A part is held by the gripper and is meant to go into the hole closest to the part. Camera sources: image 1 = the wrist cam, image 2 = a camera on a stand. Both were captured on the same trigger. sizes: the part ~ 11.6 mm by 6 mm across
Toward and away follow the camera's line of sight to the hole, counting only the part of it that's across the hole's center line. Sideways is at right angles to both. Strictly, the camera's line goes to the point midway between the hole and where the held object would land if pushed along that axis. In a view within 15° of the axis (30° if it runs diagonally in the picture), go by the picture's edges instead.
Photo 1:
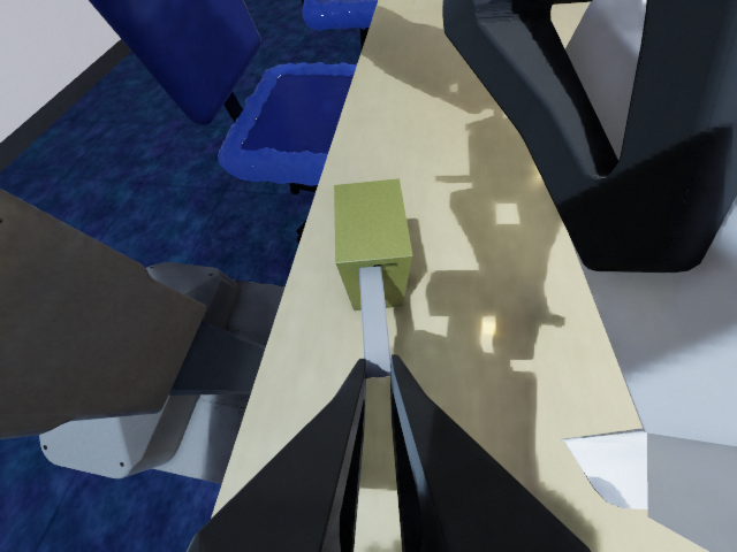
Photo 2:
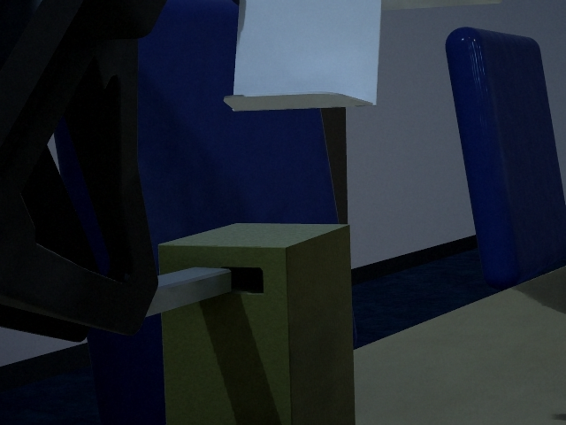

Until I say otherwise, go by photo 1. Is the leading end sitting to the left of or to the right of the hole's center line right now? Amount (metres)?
0.0083 m left
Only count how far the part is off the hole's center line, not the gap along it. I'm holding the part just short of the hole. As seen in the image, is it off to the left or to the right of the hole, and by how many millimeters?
To the left, 8.3 mm
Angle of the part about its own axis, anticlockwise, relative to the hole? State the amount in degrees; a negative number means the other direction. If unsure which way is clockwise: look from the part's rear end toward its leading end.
-1
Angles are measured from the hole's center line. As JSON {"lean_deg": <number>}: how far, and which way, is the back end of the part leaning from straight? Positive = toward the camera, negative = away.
{"lean_deg": 3}
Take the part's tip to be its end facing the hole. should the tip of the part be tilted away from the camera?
no
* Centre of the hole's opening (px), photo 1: (385, 267)
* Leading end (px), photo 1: (370, 269)
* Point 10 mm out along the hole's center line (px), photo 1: (387, 284)
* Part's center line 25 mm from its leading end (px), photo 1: (373, 315)
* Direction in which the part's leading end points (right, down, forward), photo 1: [-0.07, -0.88, 0.47]
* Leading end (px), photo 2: (211, 279)
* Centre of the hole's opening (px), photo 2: (241, 280)
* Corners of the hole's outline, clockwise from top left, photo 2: (218, 266), (262, 267), (263, 295), (219, 293)
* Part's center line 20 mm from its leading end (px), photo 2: (176, 288)
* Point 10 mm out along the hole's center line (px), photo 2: (225, 287)
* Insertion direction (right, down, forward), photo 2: [0.38, -0.10, 0.92]
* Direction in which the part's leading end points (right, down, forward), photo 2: [0.38, -0.06, 0.92]
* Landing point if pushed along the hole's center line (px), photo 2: (213, 278)
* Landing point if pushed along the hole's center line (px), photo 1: (370, 268)
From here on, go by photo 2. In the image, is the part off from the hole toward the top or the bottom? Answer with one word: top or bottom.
top
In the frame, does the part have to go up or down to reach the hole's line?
It has to go down in the frame.
